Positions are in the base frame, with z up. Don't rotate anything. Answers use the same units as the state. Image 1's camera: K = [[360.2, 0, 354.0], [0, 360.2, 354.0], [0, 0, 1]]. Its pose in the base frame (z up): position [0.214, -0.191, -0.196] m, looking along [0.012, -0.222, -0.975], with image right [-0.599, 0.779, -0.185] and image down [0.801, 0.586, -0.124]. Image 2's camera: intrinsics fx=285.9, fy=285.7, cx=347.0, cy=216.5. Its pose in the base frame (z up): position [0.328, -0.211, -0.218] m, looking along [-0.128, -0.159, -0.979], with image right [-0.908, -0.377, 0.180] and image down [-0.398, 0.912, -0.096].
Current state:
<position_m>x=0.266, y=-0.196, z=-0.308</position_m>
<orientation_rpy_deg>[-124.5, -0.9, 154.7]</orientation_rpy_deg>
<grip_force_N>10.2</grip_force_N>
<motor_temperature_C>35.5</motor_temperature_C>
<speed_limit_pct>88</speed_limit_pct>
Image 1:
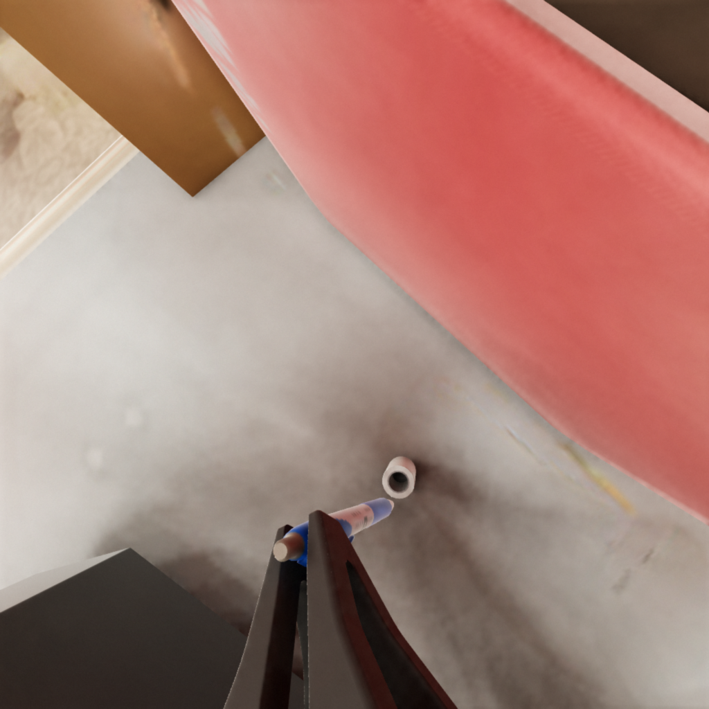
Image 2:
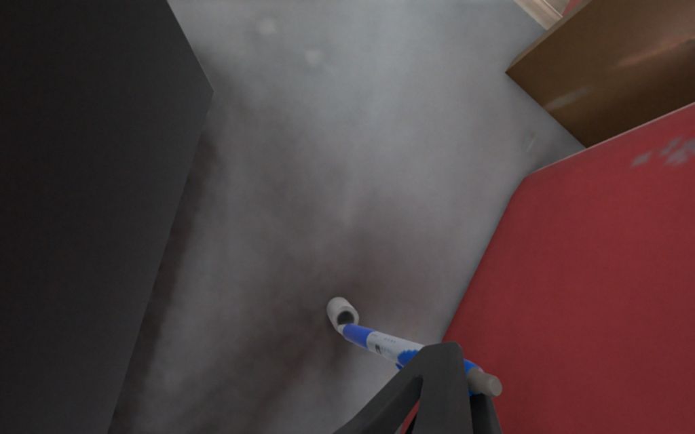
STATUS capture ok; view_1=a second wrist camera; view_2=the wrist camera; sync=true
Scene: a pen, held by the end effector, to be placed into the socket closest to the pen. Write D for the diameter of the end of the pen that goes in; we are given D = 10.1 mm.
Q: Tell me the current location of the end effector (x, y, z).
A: x=0.266, y=-0.196, z=-0.308
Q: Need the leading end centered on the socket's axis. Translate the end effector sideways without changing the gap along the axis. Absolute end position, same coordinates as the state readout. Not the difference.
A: x=0.258, y=-0.198, z=-0.308
